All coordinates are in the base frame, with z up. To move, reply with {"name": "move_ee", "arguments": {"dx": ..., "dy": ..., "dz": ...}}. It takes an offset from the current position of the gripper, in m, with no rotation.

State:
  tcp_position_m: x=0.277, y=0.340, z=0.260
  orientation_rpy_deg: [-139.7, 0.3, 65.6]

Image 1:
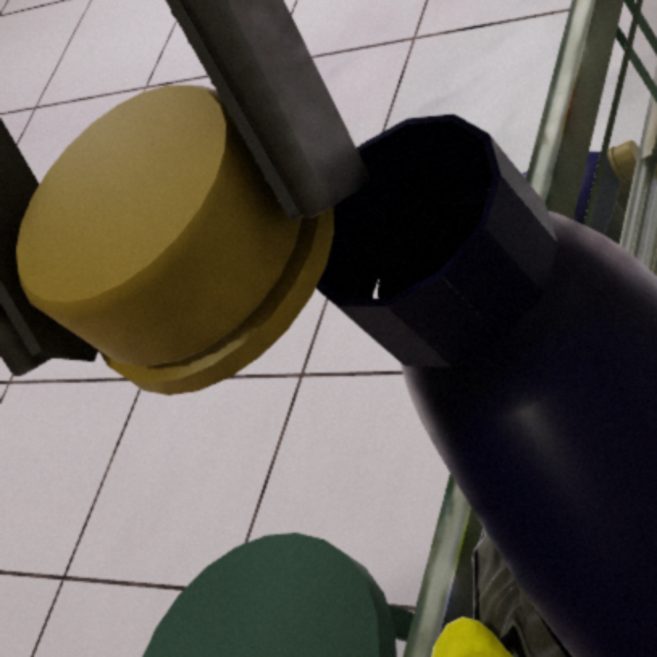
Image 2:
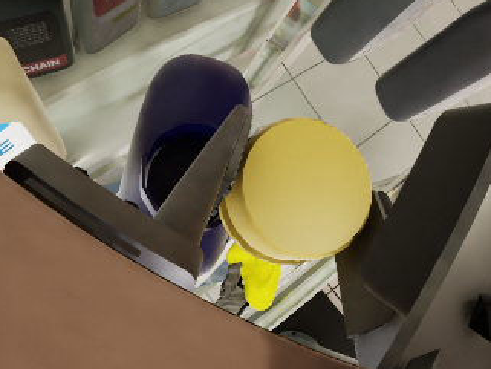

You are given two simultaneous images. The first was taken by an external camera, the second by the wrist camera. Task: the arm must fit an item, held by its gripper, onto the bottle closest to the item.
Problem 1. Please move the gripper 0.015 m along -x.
{"name": "move_ee", "arguments": {"dx": -0.015, "dy": 0.000, "dz": 0.000}}
